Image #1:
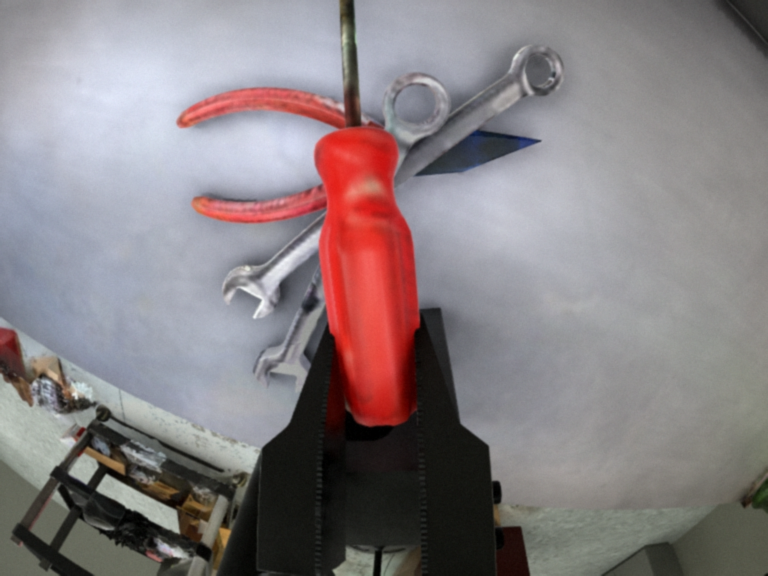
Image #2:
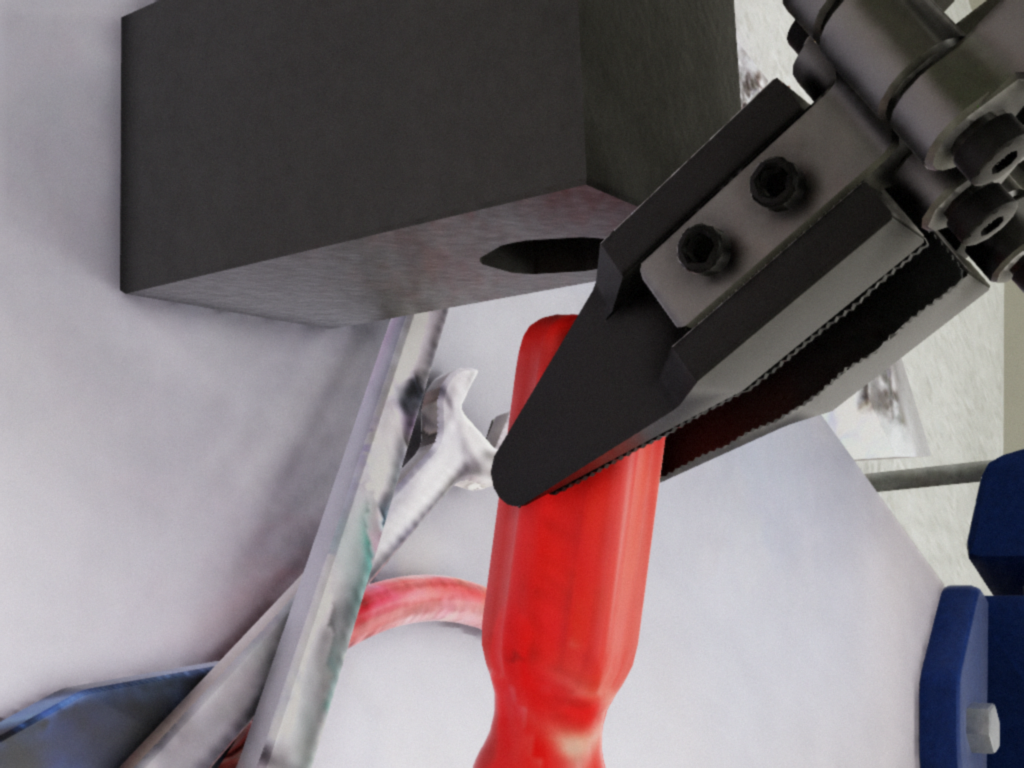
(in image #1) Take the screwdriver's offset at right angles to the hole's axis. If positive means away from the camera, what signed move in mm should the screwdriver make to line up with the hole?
+12.9 mm
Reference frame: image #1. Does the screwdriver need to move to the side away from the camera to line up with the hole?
Yes
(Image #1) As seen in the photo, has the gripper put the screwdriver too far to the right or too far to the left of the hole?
It has put it too far to the right.
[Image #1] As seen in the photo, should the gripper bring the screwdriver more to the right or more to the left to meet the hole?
It should bring it more to the left.
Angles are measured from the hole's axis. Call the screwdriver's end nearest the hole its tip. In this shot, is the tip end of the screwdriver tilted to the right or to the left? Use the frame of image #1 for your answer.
It's tilted to the left.
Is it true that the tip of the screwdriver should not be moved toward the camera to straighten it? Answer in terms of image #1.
Yes
